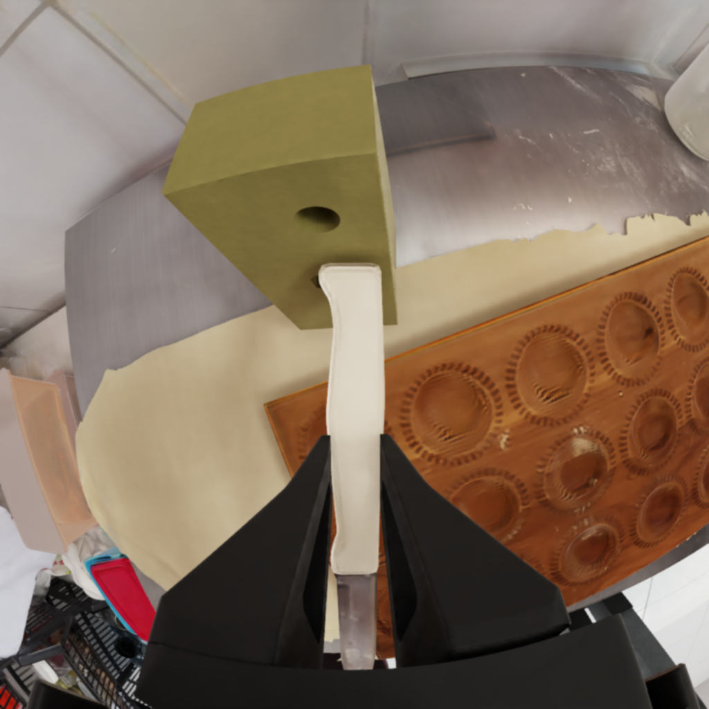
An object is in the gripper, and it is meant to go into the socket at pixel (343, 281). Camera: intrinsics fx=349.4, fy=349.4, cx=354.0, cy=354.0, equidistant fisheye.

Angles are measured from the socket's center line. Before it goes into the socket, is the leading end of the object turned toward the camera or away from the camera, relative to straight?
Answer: toward

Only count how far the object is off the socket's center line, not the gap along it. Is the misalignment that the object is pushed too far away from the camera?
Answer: No

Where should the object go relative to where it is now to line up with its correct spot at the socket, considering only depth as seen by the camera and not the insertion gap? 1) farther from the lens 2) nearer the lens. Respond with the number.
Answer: 1

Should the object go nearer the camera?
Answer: No

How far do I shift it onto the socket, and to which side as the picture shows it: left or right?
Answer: 3 mm to the left

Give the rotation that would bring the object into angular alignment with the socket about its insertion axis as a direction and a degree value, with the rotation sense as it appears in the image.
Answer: anticlockwise 10 deg

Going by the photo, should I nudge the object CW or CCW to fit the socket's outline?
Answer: Nudge it 10° CCW.

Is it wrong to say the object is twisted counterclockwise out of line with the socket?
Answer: Yes
